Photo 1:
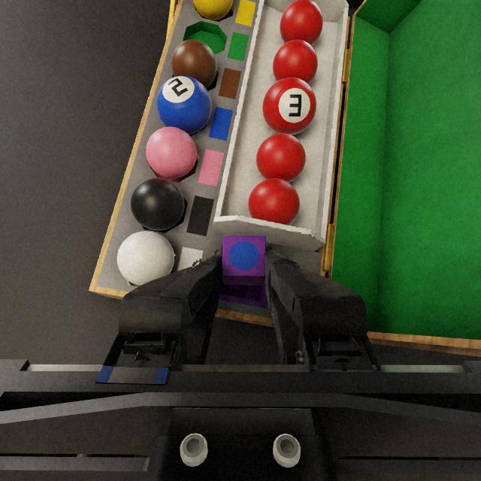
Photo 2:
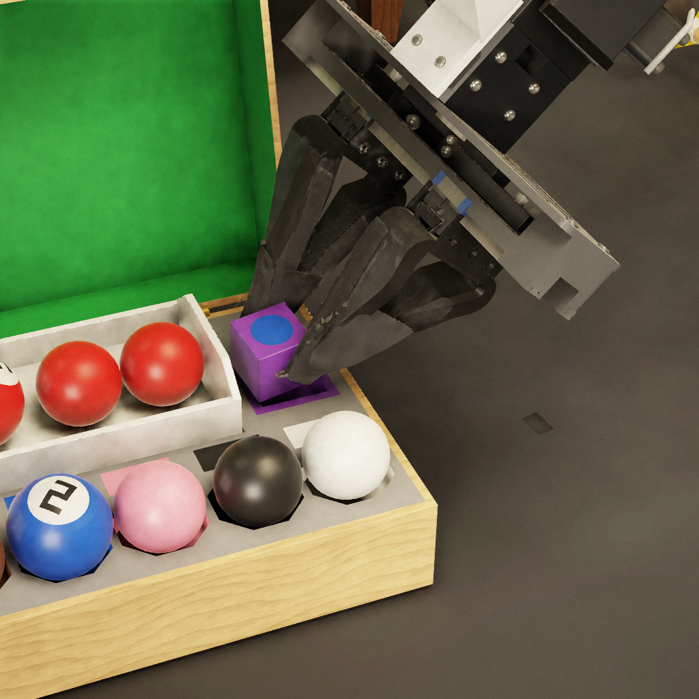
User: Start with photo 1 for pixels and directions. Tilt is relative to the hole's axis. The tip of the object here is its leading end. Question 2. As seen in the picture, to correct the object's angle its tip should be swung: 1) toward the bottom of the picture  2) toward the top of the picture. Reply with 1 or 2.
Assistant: 2

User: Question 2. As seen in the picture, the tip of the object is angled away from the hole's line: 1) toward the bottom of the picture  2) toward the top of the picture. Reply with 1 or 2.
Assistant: 1

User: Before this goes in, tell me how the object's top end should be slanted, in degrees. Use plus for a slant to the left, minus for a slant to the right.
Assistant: -8°

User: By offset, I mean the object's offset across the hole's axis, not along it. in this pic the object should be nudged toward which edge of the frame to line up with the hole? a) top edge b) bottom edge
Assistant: b

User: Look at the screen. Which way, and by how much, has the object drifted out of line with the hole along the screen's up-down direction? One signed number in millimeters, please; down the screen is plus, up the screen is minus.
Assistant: -5 mm

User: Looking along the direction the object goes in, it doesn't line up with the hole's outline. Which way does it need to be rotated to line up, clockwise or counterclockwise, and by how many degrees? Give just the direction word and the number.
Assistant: clockwise 9

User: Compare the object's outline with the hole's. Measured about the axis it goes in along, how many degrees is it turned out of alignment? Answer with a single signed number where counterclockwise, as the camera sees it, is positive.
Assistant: +9 degrees
